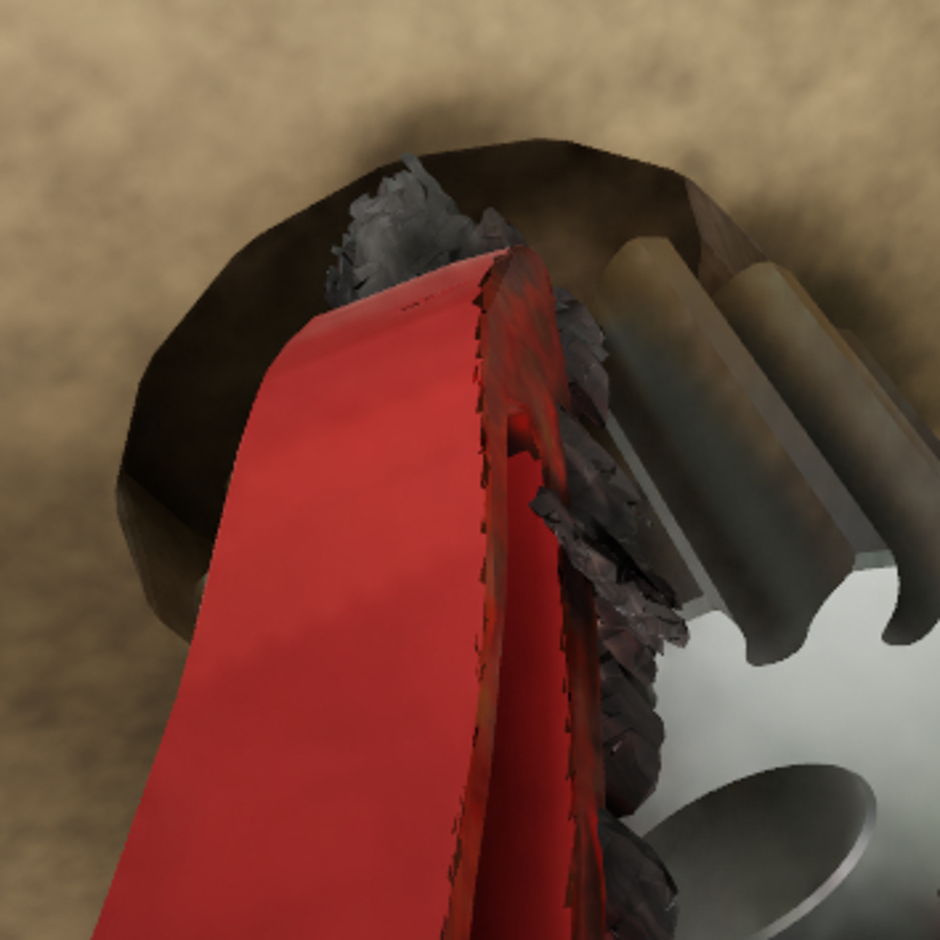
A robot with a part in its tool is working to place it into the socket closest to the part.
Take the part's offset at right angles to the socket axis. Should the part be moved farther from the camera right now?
No
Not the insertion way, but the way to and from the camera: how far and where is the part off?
2.1 mm too far from the camera
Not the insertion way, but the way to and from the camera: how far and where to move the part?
2.1 mm closer to the camera
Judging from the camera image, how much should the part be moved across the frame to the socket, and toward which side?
1.8 mm toward the left
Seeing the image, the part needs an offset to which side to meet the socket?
The left
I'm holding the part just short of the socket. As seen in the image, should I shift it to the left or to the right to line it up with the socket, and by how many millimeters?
To the left, 1.8 mm
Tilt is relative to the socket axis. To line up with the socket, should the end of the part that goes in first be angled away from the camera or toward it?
away
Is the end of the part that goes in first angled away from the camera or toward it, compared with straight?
toward
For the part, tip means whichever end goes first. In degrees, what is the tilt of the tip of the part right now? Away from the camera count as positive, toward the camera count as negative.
-4.3°
